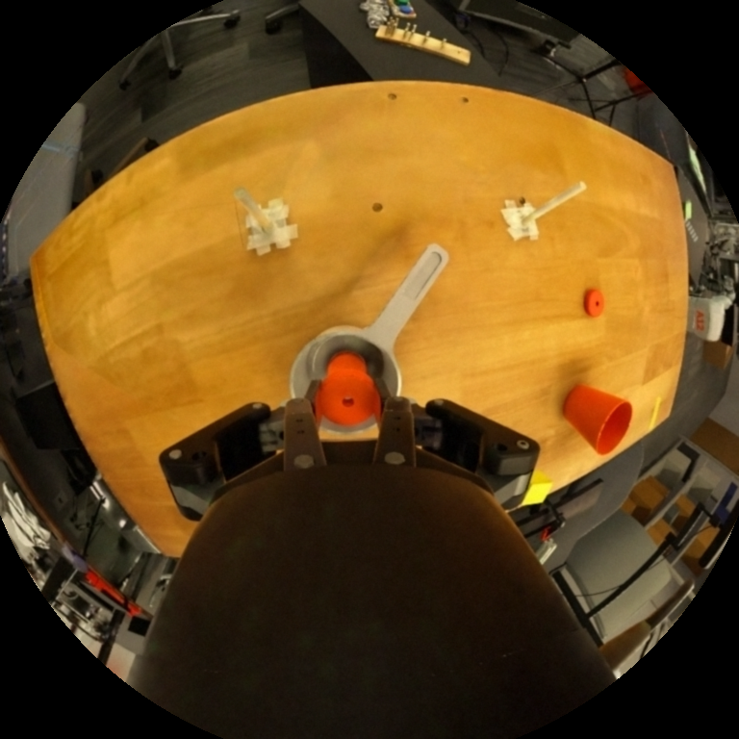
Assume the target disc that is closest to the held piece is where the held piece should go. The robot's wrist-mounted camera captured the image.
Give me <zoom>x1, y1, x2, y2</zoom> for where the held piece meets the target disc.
<zoom>280, 290, 420, 430</zoom>
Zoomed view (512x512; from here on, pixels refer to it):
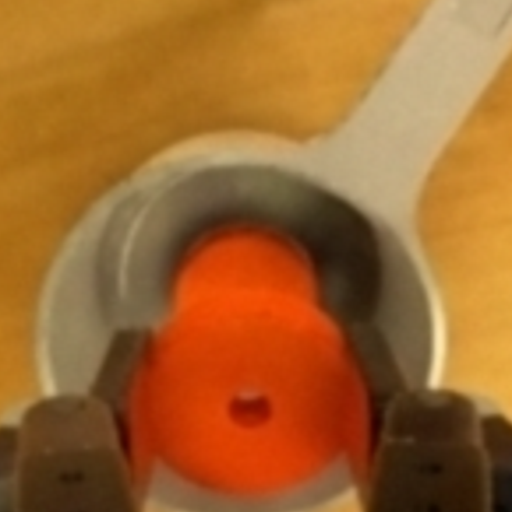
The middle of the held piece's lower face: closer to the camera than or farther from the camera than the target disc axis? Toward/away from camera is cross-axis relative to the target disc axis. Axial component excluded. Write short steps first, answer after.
Leading end at (248, 380), target disc at (246, 300)
Gap along the axis ≈ 77.6 mm
Pushed straight on, it lands at (241, 254)
Its miss has a component of 46.5 px closer to the camera
Scale that way ≈ 3.79 px/mm
Offset = 46.5 / 3.79 = 12.3 mm
=> Closer
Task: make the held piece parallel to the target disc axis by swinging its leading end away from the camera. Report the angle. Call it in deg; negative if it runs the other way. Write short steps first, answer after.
If it were straight, the held piece would be seen about 24° from end-on
It's seen about 30° from end-on
Its tail end leans 30 - 24 = 6° farther from the camera, so its leading end points closer to the camera
=> +6
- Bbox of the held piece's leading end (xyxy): [143, 286, 353, 465]
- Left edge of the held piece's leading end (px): (142, 385)
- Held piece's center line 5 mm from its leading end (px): (248, 395)
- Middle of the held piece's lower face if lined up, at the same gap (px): (254, 442)
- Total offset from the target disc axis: 12.3 mm
